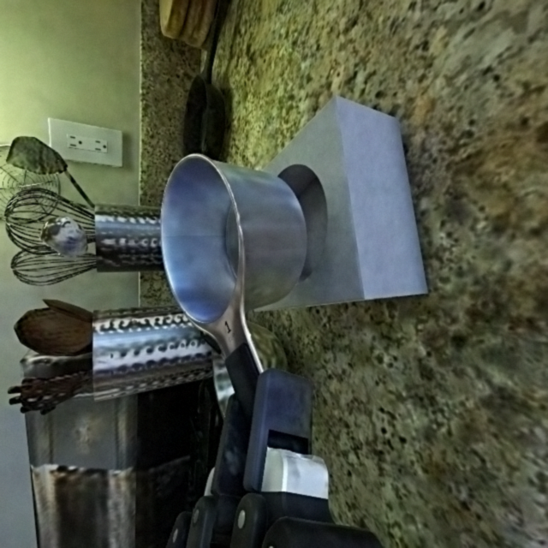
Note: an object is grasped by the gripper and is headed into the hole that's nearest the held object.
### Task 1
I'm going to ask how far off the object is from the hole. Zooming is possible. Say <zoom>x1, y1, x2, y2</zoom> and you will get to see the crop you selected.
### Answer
<zoom>110, 70, 450, 410</zoom>
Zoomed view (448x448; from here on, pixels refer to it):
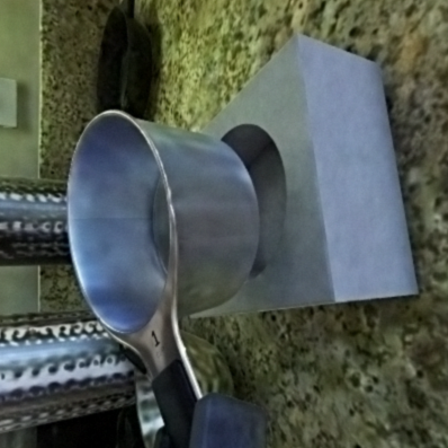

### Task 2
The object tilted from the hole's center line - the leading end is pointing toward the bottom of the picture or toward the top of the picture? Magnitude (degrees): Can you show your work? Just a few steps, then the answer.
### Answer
Leading end at (198, 224)
50 mm back along its center line: (99, 228)
If it were straight, that would be at (90, 219)
The difference has a component of 7.0 px toward the bottom of the picture
At about 2.52 px/mm, that's 7.0 / 2.52 = 2.8 mm
Its rear end leans asin(2.8 / 50) = 3° that way, so its leading end points toward the top of the picture
Final answer: Up, 3°

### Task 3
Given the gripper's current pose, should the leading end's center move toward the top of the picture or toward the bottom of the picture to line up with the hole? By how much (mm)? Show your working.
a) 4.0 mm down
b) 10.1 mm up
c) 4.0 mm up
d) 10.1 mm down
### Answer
Leading end at (198, 224), hole at (235, 206)
Gap along the axis ≈ 28.7 mm
Pushed straight in, it lands at (248, 226)
Its miss has a component of 19.3 px toward the bottom of the picture
Scale that way ≈ 1.92 px/mm
Offset = 19.3 / 1.92 = 10.1 mm
Final answer: b

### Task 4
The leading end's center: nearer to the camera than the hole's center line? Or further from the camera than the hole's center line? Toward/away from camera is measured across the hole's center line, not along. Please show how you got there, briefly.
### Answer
Leading end at (198, 224), hole at (235, 206)
Gap along the axis ≈ 28.7 mm
Pushed straight in, it lands at (248, 226)
Its miss has a component of 14.5 px nearer to the camera
Scale that way ≈ 1.06 px/mm
Offset = 14.5 / 1.06 = 13.7 mm
Final answer: Nearer

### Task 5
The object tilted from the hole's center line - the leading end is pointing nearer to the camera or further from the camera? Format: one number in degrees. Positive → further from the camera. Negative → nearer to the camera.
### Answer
12

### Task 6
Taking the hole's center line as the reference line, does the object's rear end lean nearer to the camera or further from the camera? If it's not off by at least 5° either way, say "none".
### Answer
Nearer

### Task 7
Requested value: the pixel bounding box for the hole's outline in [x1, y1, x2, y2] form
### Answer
[199, 123, 286, 283]

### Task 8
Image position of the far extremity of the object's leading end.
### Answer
(153, 220)

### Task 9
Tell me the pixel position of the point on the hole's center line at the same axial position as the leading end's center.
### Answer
(187, 202)
